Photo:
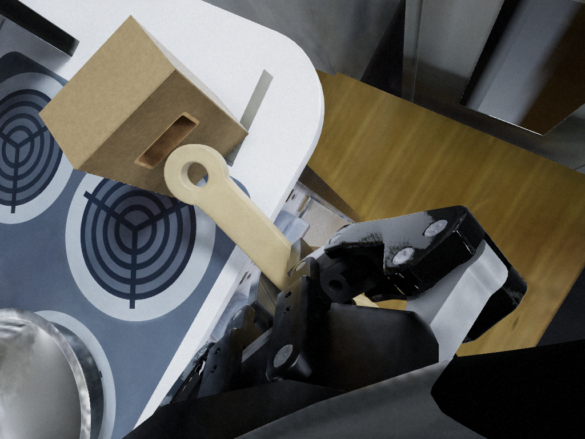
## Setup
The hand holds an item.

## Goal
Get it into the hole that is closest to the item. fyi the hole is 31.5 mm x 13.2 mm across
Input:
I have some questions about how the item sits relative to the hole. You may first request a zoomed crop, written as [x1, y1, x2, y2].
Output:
[60, 70, 320, 330]
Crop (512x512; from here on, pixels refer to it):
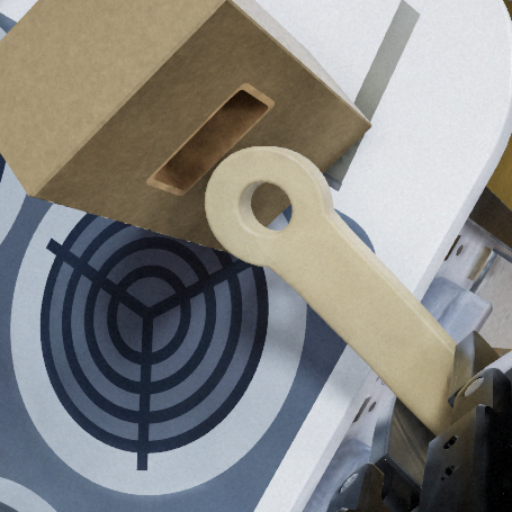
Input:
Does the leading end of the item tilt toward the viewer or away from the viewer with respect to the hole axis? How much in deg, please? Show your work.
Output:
If it were straight, the item would be seen about 56° from end-on
It's seen about 78° from end-on
Its tail end leans 78 - 56 = 22° away from the viewer, so its leading end points toward the viewer
Final answer: 22° toward
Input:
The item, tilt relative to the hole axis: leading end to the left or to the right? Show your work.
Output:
Leading end at (226, 162)
50 mm back along its center line: (369, 310)
If it were straight, that would be at (344, 316)
The difference has a component of 24.6 px to the right
At about 4.22 px/mm, that's 24.6 / 4.22 = 5.8 mm
Its tail end leans asin(5.8 / 50) = 7° that way, so its leading end points to the left
Final answer: Left
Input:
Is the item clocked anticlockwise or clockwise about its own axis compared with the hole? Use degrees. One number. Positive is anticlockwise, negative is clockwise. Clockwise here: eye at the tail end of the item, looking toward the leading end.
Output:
1
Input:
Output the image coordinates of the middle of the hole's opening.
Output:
(211, 142)
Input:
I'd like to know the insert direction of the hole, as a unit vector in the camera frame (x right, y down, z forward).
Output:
[-0.62, -0.75, 0.25]
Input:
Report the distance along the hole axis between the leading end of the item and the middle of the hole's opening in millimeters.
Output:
8.1 mm
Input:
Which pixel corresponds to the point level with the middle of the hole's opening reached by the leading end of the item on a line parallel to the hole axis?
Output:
(209, 139)
